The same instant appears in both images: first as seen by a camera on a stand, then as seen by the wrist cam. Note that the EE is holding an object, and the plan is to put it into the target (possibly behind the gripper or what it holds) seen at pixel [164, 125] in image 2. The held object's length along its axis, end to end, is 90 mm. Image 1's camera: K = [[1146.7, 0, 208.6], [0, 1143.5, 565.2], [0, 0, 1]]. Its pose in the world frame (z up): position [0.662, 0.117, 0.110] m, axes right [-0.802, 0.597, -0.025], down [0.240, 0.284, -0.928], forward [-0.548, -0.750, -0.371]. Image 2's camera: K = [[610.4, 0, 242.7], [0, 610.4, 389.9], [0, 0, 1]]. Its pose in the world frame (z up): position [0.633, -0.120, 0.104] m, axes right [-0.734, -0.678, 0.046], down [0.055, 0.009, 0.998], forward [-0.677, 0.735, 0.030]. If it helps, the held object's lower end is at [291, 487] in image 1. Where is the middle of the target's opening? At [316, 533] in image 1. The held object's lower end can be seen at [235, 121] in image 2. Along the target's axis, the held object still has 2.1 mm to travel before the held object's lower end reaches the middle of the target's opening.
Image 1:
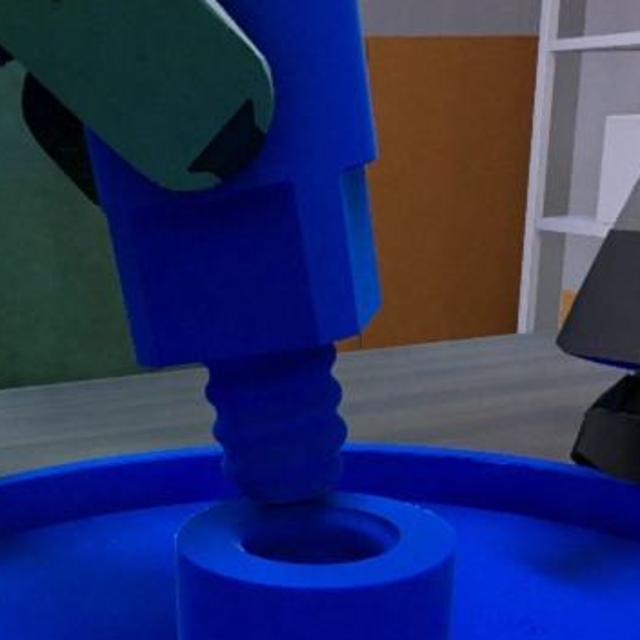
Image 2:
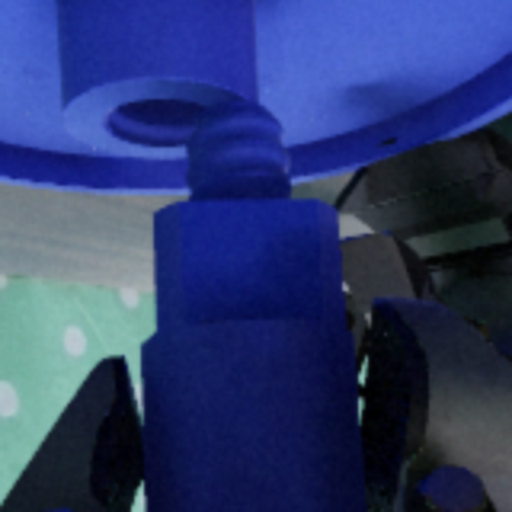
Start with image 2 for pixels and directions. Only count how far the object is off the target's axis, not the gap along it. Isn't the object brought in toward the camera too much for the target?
Yes
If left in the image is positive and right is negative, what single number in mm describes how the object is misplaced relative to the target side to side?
-15.6 mm
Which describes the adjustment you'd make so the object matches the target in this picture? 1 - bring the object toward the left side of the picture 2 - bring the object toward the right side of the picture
1
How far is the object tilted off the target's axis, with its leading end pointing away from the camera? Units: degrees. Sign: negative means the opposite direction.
9
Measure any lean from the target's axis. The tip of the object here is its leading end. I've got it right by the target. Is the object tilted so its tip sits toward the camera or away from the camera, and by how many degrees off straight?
Tip away from the camera, 9°
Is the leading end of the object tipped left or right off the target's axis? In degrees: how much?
0°
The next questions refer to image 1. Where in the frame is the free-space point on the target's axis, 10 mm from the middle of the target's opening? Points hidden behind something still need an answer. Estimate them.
[317, 471]
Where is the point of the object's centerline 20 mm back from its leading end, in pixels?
[272, 371]
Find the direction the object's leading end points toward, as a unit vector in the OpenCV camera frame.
[0.18, 0.92, 0.33]
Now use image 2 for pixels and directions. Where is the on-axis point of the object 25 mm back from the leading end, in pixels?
[241, 232]
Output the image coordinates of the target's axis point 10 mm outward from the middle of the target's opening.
[166, 170]
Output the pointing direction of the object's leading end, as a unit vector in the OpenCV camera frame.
[-0.05, -0.99, 0.13]
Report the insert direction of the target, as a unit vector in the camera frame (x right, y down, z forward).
[-0.05, -1.00, -0.03]
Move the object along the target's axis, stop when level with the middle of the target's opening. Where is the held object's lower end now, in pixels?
[234, 111]
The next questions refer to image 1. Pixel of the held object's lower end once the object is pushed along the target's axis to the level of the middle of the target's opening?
[291, 499]
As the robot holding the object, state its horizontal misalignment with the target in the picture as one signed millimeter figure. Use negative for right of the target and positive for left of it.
+4.1 mm
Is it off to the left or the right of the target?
left
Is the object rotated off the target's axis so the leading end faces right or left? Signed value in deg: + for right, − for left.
9
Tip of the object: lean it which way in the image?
Left
